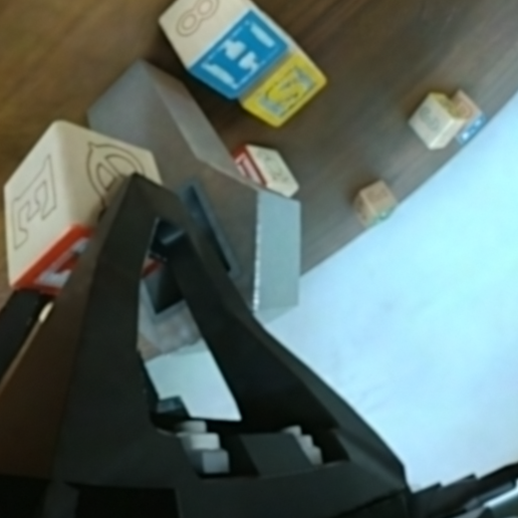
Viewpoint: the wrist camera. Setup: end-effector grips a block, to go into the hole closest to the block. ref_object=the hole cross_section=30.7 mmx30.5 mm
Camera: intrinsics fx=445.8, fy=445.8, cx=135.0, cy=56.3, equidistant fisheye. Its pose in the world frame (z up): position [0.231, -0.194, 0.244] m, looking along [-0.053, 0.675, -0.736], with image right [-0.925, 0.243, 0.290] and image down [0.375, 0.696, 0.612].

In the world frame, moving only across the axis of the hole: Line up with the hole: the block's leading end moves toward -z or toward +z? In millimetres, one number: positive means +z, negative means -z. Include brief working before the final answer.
Move toward the bottom of the picture ≈ 4.7 mm, along [0.53, 0.32, 0.79]
Move further from the camera ≈ 5.1 mm, along [0.67, 0.41, -0.62]
z: 4.7 × 0.79 + 5.1 × -0.62 = 0.6 mm
Answer: +0.6
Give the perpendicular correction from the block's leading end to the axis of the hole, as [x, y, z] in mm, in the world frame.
[5.9, 3.6, 0.6]
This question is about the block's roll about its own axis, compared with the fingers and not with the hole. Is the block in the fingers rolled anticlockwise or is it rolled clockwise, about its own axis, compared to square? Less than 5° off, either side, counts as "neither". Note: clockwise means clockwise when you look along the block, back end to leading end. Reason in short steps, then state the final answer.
Across its leading end, its midline runs from (122, 184) to (146, 277)
Square in the fingers, that would run from (122, 183) to (146, 277)
So it's rolled about 1° anticlockwise
Answer: neither
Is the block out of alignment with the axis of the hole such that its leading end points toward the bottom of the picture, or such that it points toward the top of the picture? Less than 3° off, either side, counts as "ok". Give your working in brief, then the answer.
Leading end at (133, 227)
20 mm back along its center line: (67, 213)
If it were straight, that would be at (73, 214)
The difference has a component of 0.9 px toward the top of the picture
At about 4.16 px/mm, that's 0.9 / 4.16 = 0.2 mm
Its back end leans asin(0.2 / 20) = 1° that way, so its leading end points toward the bottom of the picture
Answer: ok
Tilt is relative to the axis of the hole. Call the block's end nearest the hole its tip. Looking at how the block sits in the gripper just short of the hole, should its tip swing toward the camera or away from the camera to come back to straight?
Its tip should swing 8° away from the camera.
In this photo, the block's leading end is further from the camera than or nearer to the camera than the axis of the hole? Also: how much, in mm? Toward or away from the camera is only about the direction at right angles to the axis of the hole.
nearer, 5.1 mm
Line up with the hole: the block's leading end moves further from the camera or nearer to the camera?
further
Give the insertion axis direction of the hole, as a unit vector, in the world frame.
[-0.52, 0.85, 0.00]
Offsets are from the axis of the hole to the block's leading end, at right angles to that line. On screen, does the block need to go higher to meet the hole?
No
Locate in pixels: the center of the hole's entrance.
(174, 251)
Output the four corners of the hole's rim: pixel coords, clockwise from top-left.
(127, 234), (192, 184), (231, 270), (155, 315)
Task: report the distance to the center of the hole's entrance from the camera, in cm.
14.1 cm
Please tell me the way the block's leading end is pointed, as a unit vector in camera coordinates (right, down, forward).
[0.78, 0.38, 0.50]
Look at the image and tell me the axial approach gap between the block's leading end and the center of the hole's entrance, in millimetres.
24.2 mm
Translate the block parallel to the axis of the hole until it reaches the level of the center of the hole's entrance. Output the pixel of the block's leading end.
(189, 238)
